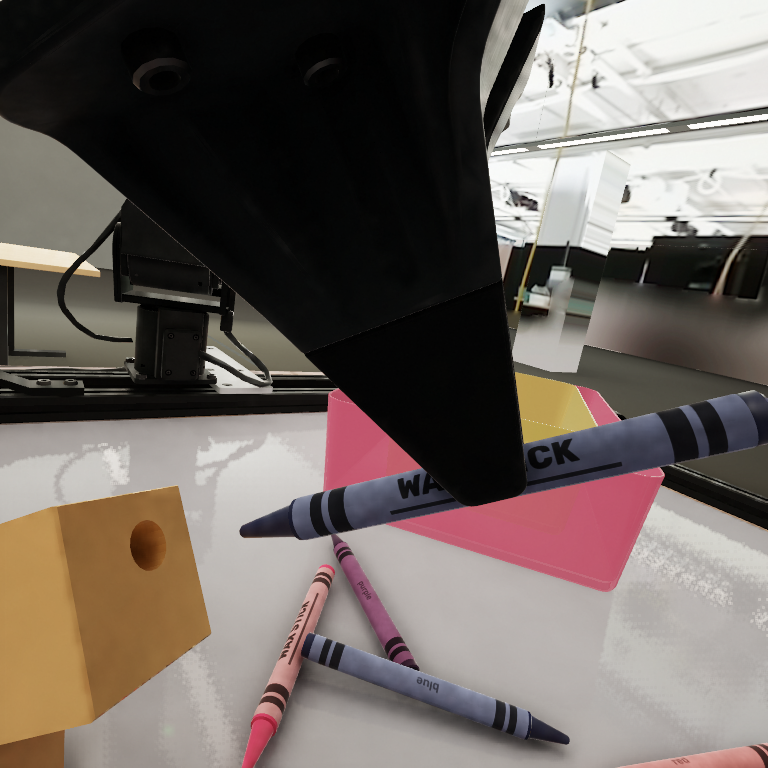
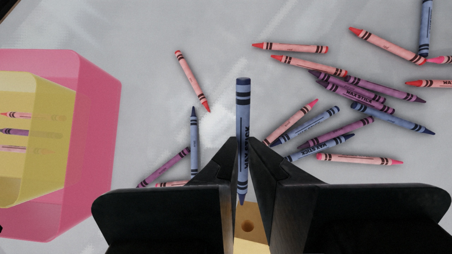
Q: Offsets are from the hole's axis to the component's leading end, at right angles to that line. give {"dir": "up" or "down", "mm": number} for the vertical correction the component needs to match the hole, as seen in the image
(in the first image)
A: {"dir": "up", "mm": 2.9}

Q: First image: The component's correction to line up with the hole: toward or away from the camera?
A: Toward

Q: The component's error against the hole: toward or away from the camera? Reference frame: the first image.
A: Away

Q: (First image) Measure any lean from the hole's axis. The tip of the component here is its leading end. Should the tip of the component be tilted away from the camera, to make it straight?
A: No

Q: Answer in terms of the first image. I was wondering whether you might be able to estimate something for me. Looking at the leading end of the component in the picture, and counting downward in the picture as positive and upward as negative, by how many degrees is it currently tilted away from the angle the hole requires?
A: -3°
